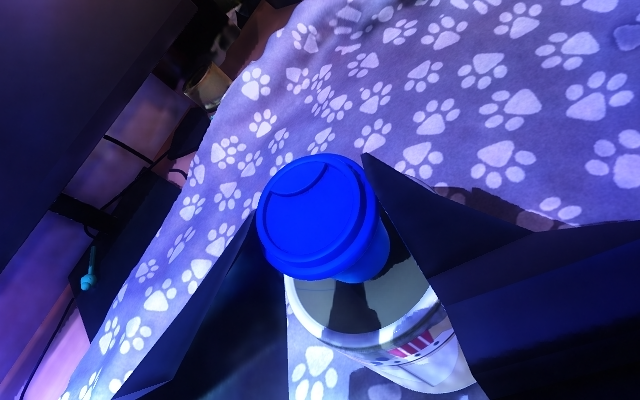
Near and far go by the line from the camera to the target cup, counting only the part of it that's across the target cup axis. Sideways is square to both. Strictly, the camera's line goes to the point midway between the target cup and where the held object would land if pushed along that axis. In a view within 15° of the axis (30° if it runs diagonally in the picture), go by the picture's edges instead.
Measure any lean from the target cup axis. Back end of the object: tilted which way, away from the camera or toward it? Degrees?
Toward the camera, 14°
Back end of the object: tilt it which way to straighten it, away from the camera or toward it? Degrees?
Away from the camera, 14°
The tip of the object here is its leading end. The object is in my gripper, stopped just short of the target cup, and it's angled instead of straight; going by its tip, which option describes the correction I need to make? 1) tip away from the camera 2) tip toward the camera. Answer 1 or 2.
2
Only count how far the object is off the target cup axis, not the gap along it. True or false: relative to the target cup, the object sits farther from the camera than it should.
False
